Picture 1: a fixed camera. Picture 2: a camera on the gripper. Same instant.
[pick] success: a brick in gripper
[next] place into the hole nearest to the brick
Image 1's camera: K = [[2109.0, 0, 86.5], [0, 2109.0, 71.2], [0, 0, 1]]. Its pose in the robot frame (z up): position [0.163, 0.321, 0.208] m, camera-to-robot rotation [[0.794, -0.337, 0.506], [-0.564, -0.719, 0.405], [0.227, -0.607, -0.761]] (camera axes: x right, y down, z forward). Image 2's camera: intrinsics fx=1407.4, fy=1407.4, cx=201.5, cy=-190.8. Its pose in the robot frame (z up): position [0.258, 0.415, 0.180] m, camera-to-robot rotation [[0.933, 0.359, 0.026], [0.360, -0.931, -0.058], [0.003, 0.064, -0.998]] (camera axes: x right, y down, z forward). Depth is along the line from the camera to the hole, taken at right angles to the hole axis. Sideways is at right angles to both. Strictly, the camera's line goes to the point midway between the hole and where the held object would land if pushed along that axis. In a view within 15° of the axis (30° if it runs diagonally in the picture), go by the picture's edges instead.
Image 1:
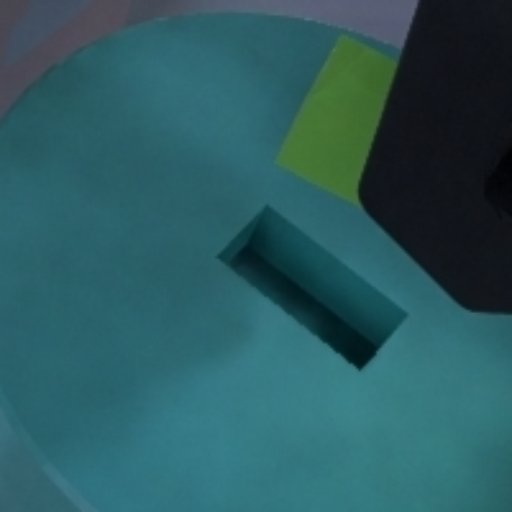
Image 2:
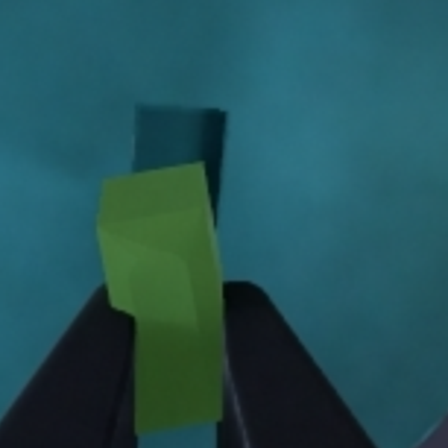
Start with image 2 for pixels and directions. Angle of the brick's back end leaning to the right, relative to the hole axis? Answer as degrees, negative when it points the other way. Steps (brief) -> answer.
Leading end at (170, 267)
10 mm back along its center line: (169, 324)
If it were straight, that would be at (168, 320)
The difference has a component of 1.3 px to the right
At about 13.79 px/mm, that's 1.3 / 13.79 = 0.1 mm
Its back end leans asin(0.1 / 10) = 1° that way, so its leading end points to the left
Answer: 1
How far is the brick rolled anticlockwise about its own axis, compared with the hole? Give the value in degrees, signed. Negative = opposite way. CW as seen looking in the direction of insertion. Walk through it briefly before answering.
Across its leading end, its midline runs from (121, 275) to (220, 258)
Matched to the hole, that would run from (121, 263) to (220, 270)
So it's rolled about 15° anticlockwise
Answer: 15
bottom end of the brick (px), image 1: (372, 174)
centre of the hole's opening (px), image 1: (312, 285)
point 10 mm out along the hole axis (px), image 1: (347, 226)
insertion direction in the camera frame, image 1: [-0.23, 0.61, 0.76]
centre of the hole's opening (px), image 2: (175, 196)
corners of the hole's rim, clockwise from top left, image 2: (136, 103), (229, 110), (214, 288), (121, 280)
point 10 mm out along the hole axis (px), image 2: (173, 235)
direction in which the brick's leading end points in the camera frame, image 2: [-0.01, -0.09, 1.00]
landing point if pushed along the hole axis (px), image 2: (174, 192)
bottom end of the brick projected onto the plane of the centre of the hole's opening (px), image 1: (309, 284)
